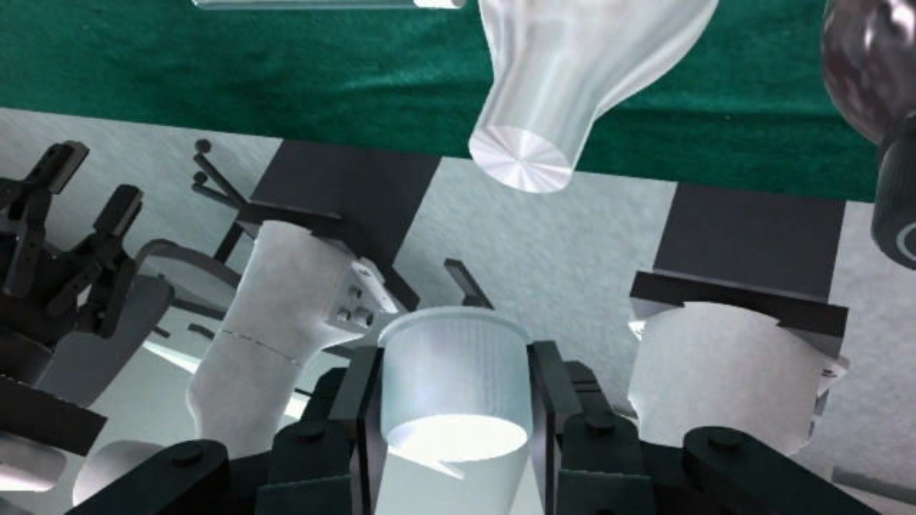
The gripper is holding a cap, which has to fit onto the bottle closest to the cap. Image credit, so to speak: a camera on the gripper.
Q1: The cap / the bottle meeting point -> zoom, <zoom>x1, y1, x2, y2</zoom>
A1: <zoom>200, 5, 710, 515</zoom>
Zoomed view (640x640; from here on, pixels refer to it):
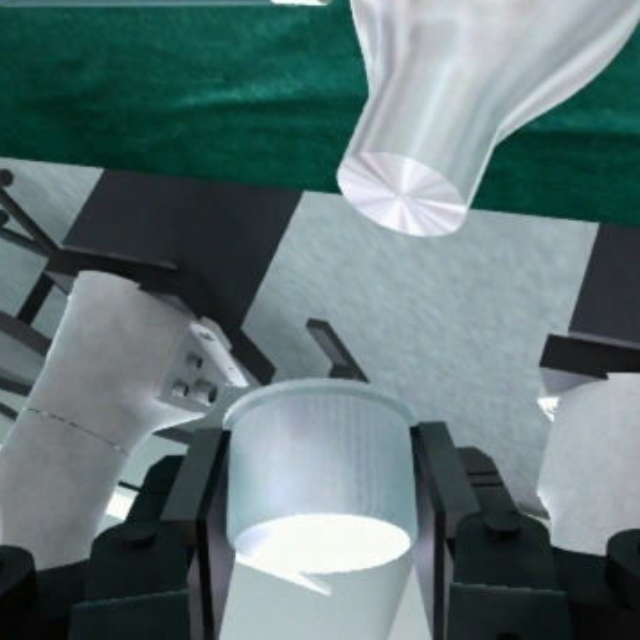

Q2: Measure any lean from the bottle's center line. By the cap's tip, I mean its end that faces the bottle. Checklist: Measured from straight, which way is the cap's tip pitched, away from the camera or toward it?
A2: The tip is pitched 13.8° away from the camera.

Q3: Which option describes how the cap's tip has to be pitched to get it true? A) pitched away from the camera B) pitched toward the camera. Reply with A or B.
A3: B

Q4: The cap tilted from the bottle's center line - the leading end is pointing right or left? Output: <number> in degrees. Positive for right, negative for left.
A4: -20.3

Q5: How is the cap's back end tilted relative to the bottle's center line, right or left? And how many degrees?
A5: 20.3 degrees right

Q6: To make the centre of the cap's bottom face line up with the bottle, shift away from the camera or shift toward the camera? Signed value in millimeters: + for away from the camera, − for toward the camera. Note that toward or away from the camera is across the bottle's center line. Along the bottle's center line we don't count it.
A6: -6.9

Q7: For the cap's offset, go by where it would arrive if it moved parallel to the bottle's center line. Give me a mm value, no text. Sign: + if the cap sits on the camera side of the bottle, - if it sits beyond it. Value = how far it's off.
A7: -6.9

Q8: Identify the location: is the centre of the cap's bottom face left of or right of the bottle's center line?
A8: right

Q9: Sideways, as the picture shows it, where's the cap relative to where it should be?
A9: Too far right
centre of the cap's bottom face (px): x=320, y=425
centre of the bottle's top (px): x=400, y=197
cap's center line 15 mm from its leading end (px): x=321, y=505
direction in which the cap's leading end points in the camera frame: [-0.01, -0.83, 0.56]
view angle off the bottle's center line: 59.1 degrees
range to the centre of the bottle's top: 16.5 cm
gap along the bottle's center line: 45.7 mm
